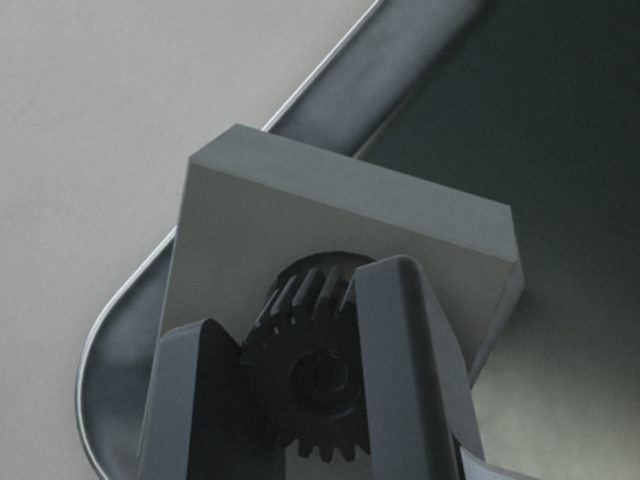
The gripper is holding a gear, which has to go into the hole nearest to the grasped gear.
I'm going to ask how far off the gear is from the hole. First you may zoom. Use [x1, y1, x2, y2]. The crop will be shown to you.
[200, 150, 520, 470]
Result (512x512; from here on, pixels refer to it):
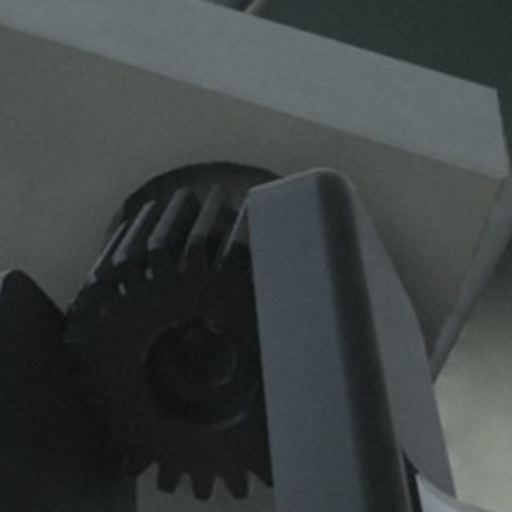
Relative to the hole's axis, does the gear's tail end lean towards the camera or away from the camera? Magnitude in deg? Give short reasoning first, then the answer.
If it were straight, the gear would be seen about 32° from end-on
It's seen about 27° from end-on
Its tail end leans 32 - 27 = 5° towards the camera, so its leading end points away from the camera
=> Towards, 5°
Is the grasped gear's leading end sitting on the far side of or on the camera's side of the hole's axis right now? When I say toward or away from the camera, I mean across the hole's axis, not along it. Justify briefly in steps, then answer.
Leading end at x=223, y=306, hole at x=228, y=285
Gap along the axis ≈ 6.1 mm
Pushed straight in, it lands at x=236, y=271
Its miss has a component of 15.7 px towards the camera
Scale that way ≈ 9.8 px/mm
Offset = 15.7 / 9.8 = 1.6 mm
=> Camera's side
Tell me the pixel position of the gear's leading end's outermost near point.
x=264, y=190
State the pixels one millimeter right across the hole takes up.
11.3
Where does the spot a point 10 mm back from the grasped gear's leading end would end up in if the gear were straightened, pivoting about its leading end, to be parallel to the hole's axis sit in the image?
x=200, y=373
